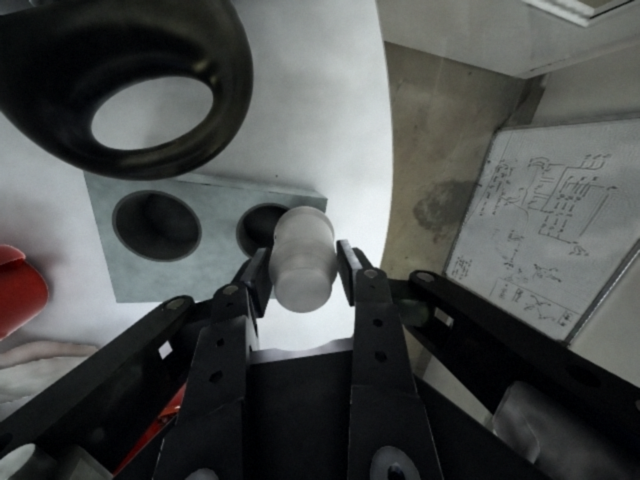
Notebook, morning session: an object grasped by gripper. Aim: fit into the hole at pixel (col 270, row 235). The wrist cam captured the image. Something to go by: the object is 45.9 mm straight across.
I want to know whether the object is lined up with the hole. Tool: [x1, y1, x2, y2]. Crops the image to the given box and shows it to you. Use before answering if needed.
[180, 130, 380, 330]
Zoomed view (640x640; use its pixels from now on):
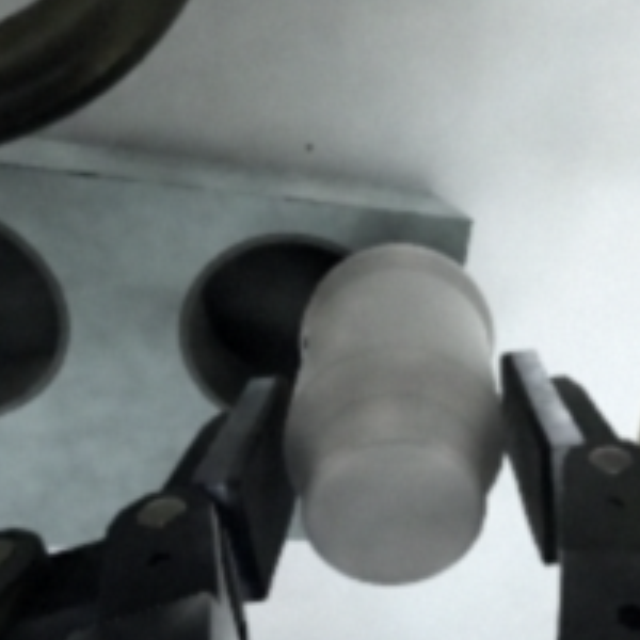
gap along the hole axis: 5 mm

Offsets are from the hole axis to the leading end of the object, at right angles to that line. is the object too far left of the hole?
no

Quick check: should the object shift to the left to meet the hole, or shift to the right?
It should shift to the left.
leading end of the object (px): (398, 335)

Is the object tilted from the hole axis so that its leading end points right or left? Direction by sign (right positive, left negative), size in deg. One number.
9

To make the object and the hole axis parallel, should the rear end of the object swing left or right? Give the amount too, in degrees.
9 degrees right
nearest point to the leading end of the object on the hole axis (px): (291, 345)
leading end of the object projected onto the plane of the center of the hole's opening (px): (395, 328)
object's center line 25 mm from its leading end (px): (399, 379)
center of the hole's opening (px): (291, 337)
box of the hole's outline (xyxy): [188, 242, 386, 423]
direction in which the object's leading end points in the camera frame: [-0.08, -0.39, 0.92]
